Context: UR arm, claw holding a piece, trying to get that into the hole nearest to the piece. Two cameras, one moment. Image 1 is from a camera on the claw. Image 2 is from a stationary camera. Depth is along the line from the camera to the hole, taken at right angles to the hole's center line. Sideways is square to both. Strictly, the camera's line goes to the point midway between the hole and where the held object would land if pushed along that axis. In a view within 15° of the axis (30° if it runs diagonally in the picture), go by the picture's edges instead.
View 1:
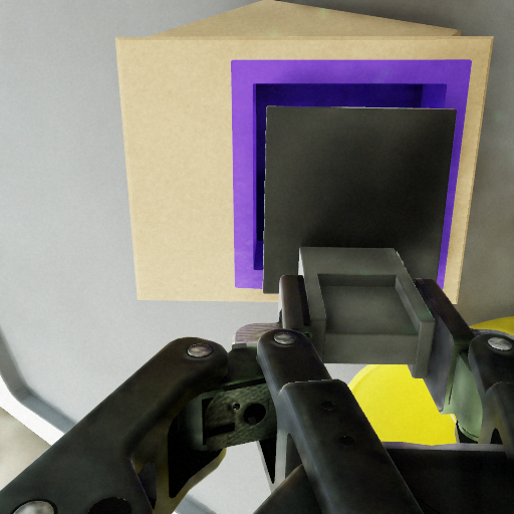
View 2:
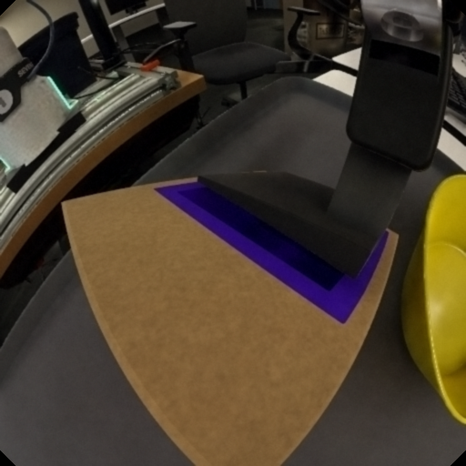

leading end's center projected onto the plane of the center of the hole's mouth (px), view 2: (302, 214)
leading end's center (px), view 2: (305, 205)
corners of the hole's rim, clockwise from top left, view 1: (252, 83), (447, 83), (425, 273), (253, 271)
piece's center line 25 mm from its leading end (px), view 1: (365, 227)
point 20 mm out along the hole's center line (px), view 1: (351, 199)
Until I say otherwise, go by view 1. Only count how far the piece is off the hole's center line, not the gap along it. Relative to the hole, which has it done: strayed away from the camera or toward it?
away
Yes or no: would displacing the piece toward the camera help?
Yes
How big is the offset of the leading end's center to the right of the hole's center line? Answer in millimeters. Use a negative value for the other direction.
0.1
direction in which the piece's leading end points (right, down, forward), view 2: [-0.20, 0.84, 0.50]
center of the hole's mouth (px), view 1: (344, 183)
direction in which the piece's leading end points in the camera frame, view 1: [0.01, -0.39, 0.92]
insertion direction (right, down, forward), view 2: [-0.16, 0.85, 0.50]
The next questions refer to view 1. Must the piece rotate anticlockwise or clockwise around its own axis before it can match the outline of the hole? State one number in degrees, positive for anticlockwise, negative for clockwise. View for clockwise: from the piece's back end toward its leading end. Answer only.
1
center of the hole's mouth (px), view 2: (288, 210)
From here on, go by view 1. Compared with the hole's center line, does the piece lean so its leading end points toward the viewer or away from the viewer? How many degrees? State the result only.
2° toward
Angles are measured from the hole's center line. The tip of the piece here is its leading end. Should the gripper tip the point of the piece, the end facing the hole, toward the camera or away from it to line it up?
Away from it
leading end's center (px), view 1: (352, 201)
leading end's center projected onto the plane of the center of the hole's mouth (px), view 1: (351, 198)
